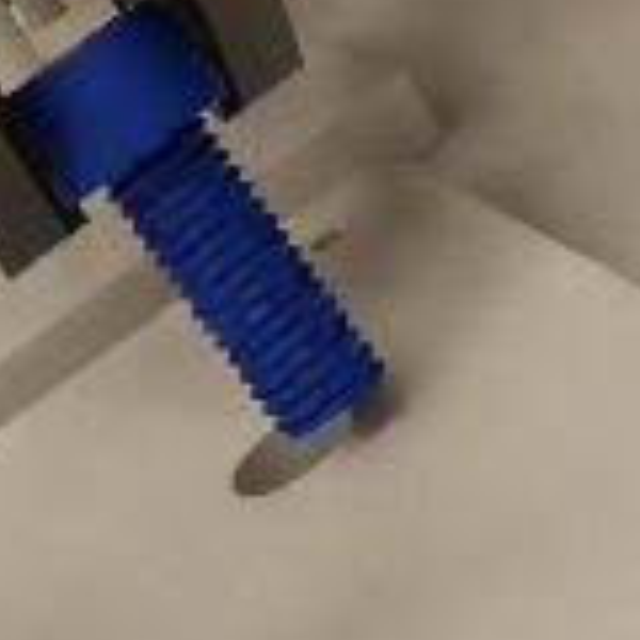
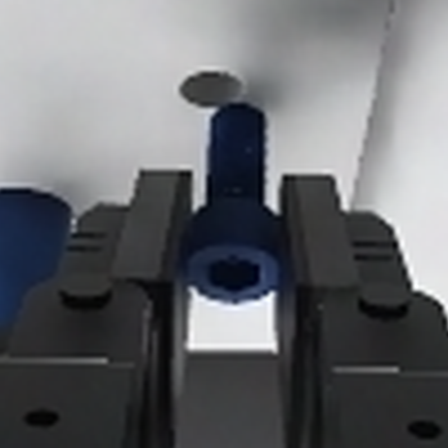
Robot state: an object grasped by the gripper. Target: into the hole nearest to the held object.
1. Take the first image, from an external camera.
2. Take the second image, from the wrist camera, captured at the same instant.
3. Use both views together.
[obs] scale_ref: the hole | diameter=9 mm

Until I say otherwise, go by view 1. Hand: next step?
Tilt the object's back end 13° nearer to the camera, pivoting on its leading end. Move the object 4.0 mm to the left and 3.8 mm further from the camera. Then slide it straight in.
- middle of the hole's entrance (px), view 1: (290, 448)
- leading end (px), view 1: (334, 403)
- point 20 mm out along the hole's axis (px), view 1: (125, 208)
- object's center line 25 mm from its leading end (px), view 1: (105, 89)
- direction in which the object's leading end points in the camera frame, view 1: [0.59, 0.81, 0.01]
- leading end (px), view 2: (238, 120)
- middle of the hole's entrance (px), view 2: (212, 90)
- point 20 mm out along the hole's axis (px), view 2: (209, 214)
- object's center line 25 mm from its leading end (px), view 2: (234, 255)
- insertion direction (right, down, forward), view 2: [-0.01, -0.88, 0.47]
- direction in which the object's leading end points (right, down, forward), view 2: [0.00, -0.76, 0.65]
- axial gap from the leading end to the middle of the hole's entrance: 2.4 mm
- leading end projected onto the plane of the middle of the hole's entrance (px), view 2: (238, 106)
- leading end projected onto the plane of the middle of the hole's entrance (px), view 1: (353, 432)
